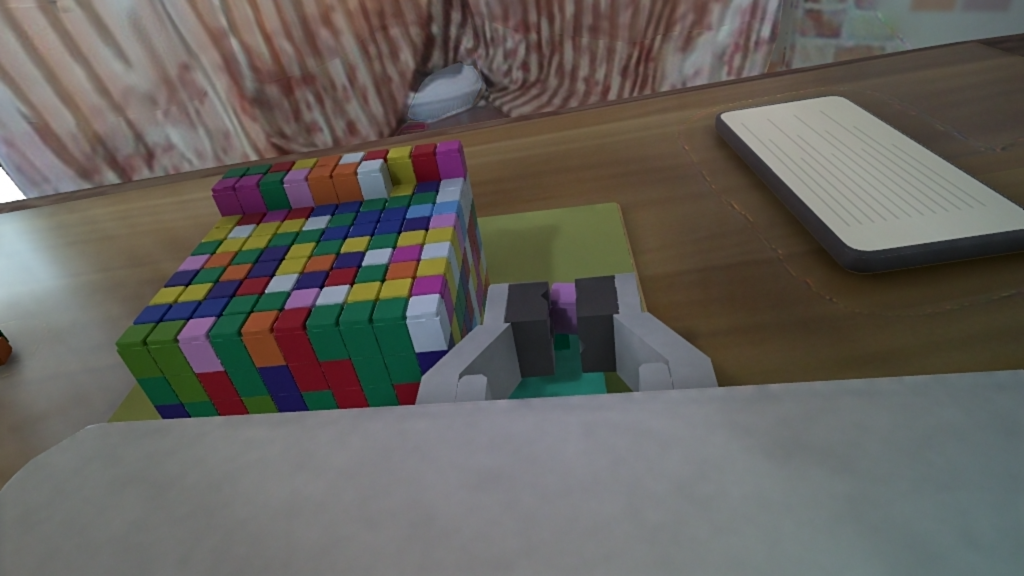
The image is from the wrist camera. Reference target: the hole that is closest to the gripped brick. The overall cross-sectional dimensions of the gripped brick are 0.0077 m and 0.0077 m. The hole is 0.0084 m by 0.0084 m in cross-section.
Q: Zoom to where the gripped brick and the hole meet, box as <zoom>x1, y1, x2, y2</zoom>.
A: <zoom>520, 240, 690, 410</zoom>
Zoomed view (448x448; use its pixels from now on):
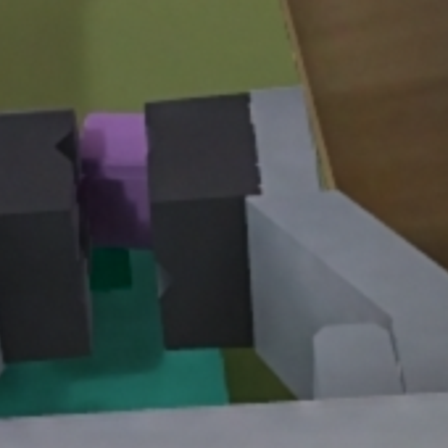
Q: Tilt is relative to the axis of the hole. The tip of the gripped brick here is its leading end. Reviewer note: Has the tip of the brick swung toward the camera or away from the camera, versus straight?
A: The tip has swung 4.4° away from the camera.
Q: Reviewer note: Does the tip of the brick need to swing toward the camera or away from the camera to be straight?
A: The tip needs to swing 4.4° toward the camera.
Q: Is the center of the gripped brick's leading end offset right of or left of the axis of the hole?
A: Right
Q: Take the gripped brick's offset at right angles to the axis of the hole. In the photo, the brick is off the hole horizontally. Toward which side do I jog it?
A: The left side
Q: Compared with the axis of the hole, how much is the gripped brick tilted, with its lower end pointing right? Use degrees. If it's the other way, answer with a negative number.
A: 0.5
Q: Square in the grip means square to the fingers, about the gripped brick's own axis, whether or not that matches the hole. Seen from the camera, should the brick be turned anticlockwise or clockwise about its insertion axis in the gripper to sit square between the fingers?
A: Anticlockwise
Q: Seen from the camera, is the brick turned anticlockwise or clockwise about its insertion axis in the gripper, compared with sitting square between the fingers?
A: Clockwise
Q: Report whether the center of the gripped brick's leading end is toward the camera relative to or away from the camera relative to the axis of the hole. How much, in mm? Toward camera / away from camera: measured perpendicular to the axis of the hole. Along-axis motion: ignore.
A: Toward, 9 mm
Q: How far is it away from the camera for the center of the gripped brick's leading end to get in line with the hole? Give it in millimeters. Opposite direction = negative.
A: 9
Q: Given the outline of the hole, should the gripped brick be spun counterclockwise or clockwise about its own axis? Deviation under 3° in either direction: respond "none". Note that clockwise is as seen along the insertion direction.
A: Counterclockwise
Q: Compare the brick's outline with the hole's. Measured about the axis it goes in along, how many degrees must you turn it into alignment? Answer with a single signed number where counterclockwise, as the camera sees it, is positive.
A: +12.1 degrees
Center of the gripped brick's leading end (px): (129, 222)
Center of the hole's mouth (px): (91, 267)
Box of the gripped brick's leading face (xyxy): [84, 195, 172, 251]
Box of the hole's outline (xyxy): [52, 239, 132, 296]
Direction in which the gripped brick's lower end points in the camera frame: [0.15, 0.76, 0.63]
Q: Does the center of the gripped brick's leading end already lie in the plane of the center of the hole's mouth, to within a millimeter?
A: No
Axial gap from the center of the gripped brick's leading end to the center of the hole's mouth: 13 mm
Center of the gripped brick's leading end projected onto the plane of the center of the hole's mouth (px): (139, 318)
